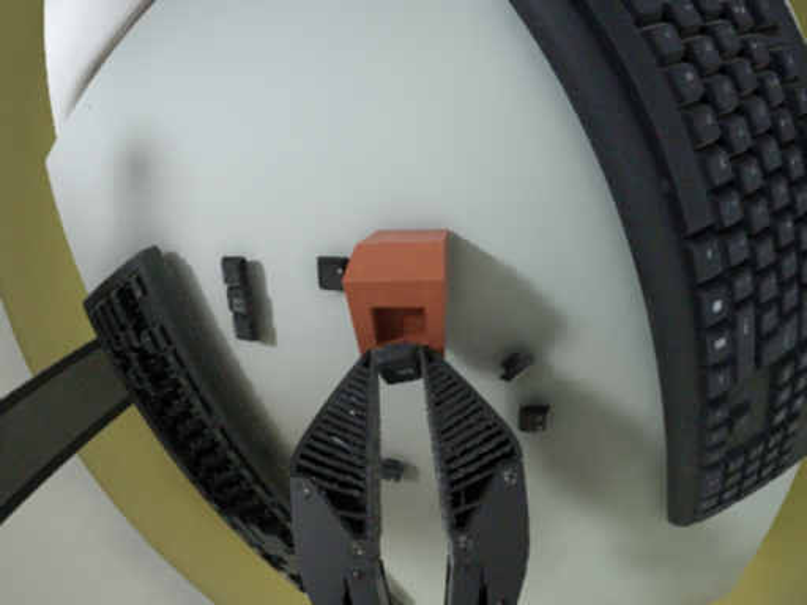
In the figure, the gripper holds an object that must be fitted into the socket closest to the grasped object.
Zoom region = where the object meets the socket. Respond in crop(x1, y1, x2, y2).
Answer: crop(320, 270, 480, 430)
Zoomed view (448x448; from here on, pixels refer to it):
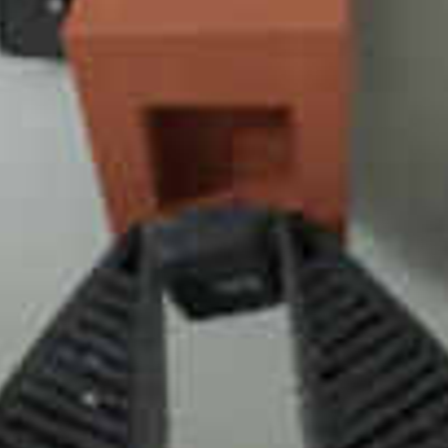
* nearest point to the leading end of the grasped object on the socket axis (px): (218, 177)
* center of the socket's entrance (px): (220, 161)
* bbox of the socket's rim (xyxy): [137, 104, 297, 212]
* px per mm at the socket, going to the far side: 5.3
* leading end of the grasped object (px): (219, 229)
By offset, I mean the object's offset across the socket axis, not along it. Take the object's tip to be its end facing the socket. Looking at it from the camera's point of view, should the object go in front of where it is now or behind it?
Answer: front
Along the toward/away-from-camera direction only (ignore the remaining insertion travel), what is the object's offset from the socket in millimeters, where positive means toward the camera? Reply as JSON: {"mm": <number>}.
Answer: {"mm": -10.3}
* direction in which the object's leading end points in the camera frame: [-0.05, -0.64, 0.77]
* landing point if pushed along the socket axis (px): (221, 213)
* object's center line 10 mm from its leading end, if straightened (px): (211, 284)
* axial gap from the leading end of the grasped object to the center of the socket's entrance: 3.1 mm
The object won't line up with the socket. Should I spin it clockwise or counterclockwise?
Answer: Spin it 8° clockwise.
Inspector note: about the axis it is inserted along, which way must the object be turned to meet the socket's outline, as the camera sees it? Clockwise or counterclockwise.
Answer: clockwise
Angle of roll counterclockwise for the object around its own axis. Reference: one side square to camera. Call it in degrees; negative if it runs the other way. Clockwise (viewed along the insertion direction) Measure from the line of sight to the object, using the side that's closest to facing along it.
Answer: +11
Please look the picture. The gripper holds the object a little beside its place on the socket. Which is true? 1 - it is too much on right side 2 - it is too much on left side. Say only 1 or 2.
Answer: 1
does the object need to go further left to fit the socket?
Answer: yes
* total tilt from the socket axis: 8°
